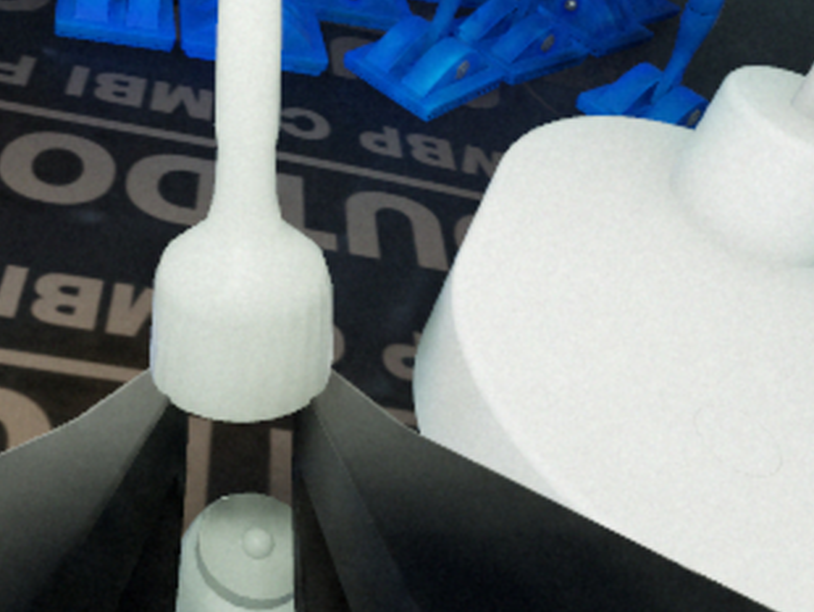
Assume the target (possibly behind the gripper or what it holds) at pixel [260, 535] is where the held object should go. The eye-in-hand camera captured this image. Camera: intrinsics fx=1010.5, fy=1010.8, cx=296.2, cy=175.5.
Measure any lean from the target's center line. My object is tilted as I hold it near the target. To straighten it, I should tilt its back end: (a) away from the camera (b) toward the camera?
b
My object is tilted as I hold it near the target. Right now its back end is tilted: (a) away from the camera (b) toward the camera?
a
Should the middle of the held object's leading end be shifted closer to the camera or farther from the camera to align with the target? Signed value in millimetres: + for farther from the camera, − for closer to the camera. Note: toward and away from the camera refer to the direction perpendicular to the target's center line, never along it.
-0.7
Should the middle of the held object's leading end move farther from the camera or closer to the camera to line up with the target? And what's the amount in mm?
Closer, 0.7 mm
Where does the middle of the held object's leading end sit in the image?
(241, 366)
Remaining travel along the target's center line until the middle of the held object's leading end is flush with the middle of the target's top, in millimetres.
24.0 mm
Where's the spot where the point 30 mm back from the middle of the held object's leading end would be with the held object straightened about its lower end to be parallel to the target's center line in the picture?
(314, 124)
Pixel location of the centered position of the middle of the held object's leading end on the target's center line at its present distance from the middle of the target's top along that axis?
(311, 396)
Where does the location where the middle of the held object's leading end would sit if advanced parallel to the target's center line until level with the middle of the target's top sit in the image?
(198, 507)
